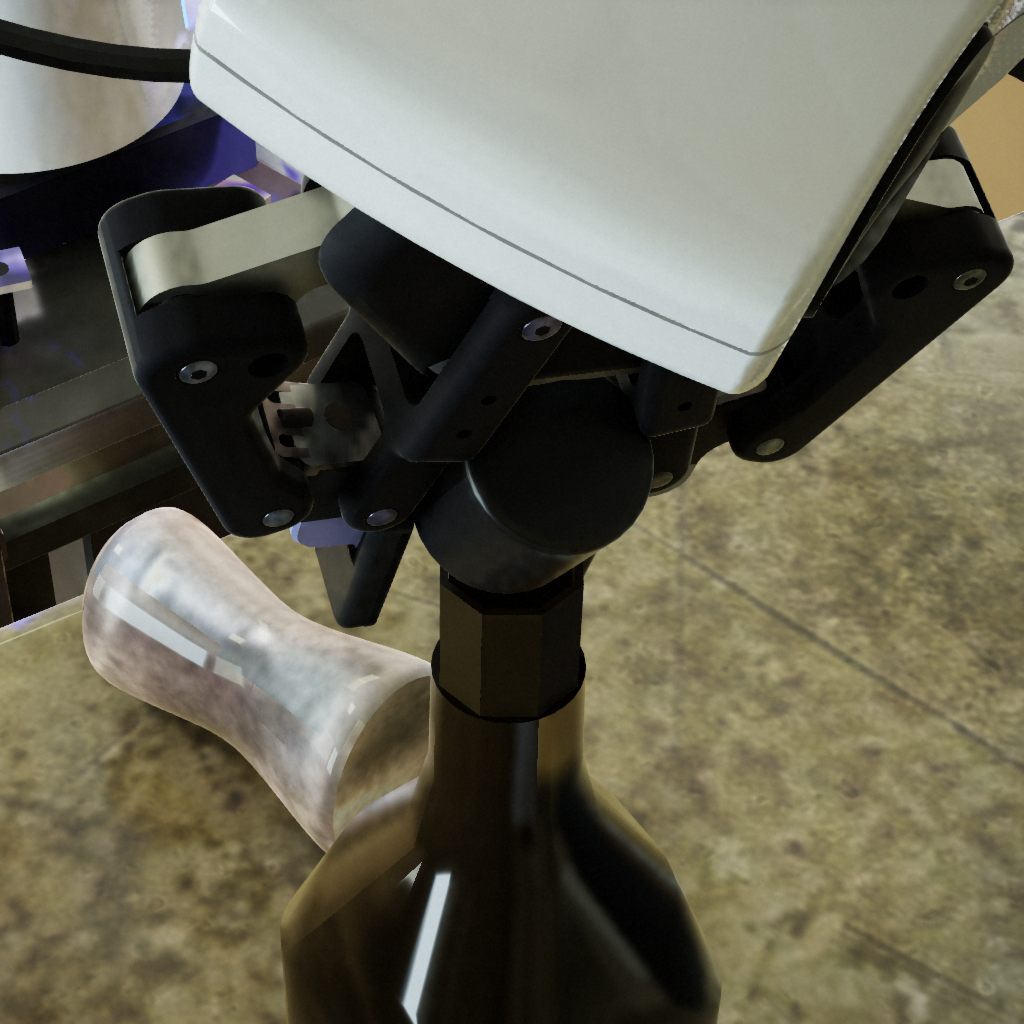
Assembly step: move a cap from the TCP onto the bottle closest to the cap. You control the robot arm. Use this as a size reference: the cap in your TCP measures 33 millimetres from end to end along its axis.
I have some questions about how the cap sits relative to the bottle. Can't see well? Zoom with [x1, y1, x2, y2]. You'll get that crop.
[290, 250, 770, 730]
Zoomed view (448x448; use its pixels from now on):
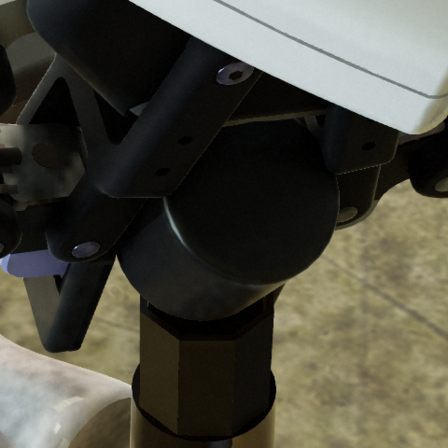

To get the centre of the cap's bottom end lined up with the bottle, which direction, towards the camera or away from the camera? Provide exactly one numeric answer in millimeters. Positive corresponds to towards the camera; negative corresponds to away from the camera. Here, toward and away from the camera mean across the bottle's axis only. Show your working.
Bottom at [194, 236], bottle at [207, 291]
Gap along the axis ≈ 10.8 mm
Pushed straight on, it lands at [193, 279]
Its miss has a component of 11.6 px away from the camera
Scale that way ≈ 3.97 px/mm
Offset = 11.6 / 3.97 = 2.9 mm
So: 2.9

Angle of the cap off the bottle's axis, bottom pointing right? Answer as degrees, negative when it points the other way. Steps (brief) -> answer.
Bottom at [194, 236]
30 mm back along its center line: [248, 194]
If it were straight, that would be at [197, 108]
The difference has a component of 53.0 px right
At about 6.03 px/mm, that's 53.0 / 6.03 = 8.8 mm
Its top leans asin(8.8 / 30) = 17° that way, so its bottom points left
So: -17

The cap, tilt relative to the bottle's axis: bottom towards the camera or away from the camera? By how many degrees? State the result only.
Away, 31°

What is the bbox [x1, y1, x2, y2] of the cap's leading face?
[110, 153, 276, 321]

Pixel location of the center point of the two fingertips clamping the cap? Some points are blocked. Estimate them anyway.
[142, 291]

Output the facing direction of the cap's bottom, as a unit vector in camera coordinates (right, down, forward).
[-0.30, 0.23, 0.93]

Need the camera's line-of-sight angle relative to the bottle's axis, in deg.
45°

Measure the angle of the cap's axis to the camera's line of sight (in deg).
22°

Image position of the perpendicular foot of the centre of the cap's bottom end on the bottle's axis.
[208, 248]
